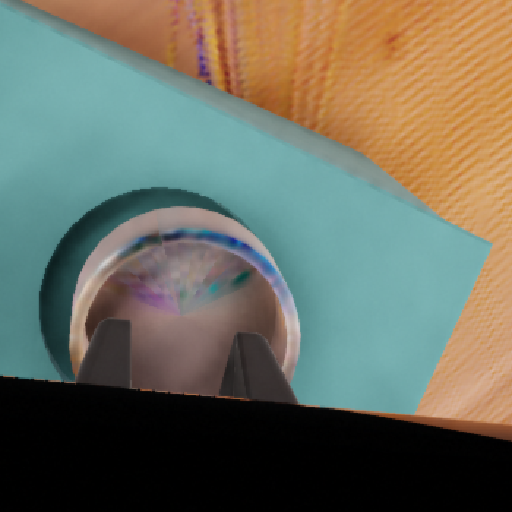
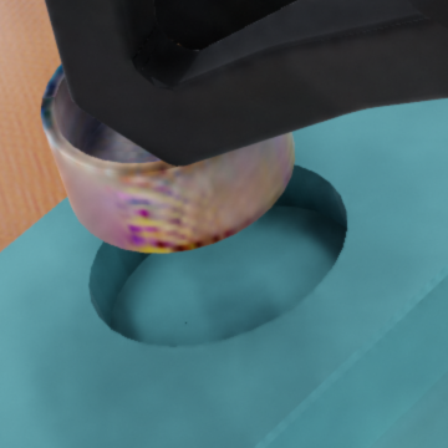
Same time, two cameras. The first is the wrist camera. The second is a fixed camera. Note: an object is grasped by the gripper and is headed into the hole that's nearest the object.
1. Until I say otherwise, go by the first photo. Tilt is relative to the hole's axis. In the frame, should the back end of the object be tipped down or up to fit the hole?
up
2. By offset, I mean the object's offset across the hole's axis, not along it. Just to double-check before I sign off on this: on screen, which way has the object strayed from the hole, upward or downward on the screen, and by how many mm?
Upward, 1 mm
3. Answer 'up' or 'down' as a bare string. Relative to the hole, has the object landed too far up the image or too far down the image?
up
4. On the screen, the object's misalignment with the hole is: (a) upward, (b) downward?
(a) upward
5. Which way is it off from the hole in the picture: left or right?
Right
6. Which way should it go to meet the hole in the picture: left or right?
Left
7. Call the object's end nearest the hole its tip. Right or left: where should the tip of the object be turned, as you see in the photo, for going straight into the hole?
left
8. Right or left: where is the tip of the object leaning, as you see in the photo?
right
